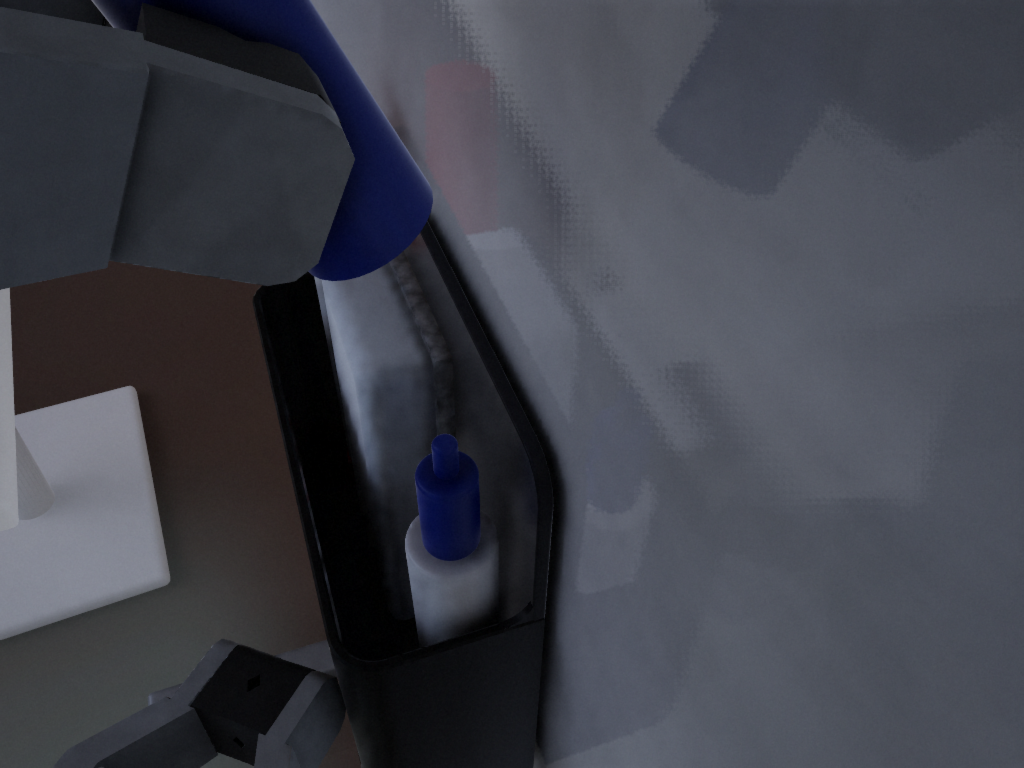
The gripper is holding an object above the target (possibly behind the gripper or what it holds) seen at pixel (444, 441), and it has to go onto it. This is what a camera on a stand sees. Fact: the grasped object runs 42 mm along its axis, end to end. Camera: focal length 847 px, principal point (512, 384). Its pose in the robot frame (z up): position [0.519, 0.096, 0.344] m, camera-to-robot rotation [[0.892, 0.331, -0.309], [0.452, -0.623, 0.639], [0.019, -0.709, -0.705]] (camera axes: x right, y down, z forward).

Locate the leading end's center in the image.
(365, 223)
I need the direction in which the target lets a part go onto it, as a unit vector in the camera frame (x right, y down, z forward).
[-0.02, 0.71, 0.70]
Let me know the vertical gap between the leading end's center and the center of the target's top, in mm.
43 mm
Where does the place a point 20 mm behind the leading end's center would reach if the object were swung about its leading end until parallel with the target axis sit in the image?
(346, 69)
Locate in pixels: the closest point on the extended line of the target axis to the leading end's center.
(431, 218)
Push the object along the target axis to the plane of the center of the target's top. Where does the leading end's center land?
(392, 446)
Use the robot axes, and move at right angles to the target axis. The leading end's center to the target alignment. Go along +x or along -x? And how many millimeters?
+x, 7 mm
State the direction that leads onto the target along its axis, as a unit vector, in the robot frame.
[0.00, 0.00, -1.00]
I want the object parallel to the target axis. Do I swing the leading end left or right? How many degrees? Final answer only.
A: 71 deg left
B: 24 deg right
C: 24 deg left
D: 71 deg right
C
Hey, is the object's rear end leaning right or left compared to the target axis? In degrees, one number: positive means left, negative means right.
+24
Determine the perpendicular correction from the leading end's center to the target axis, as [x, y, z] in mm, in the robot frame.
[6.8, 5.0, 0.0]
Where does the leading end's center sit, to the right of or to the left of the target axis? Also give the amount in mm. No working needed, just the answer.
Left, 8 mm
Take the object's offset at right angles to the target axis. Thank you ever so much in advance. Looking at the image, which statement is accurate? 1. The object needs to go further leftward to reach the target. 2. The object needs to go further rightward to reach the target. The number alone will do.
2
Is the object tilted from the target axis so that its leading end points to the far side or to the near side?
Far side
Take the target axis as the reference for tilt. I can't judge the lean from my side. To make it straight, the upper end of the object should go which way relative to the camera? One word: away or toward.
away
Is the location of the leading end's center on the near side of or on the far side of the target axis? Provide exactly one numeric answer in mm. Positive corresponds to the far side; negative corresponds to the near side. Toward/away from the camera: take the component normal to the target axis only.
0
